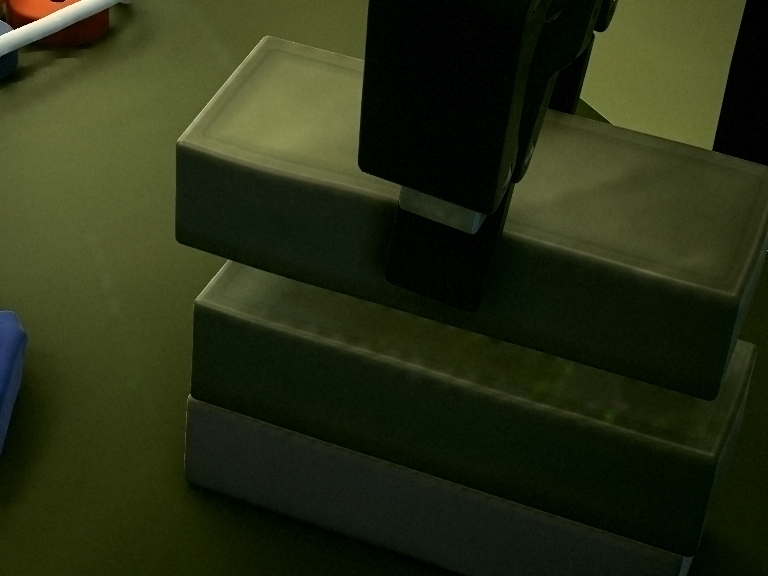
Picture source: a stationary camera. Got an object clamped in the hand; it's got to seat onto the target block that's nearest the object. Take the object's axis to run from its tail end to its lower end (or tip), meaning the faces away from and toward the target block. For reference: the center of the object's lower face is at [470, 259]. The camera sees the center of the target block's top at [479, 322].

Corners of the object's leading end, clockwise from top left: [262, 133], [762, 271], [713, 407], [173, 248]
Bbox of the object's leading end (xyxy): [173, 133, 762, 407]
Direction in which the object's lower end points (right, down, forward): [-0.06, 0.77, 0.64]
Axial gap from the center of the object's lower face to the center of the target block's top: 18 mm
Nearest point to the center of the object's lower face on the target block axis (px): [489, 256]
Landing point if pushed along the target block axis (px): [460, 325]
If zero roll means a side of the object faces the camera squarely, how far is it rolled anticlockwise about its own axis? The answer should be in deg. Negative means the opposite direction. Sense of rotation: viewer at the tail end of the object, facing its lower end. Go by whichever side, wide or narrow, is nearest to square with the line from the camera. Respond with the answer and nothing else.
-14
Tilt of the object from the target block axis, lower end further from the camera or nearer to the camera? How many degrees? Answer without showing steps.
Further, 6°
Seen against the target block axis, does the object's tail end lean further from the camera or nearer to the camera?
Nearer
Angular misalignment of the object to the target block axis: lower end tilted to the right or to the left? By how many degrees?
Right, 1°
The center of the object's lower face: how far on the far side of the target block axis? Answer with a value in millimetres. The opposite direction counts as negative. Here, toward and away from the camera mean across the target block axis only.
-3
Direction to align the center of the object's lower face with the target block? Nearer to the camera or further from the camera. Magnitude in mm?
Further, 3 mm
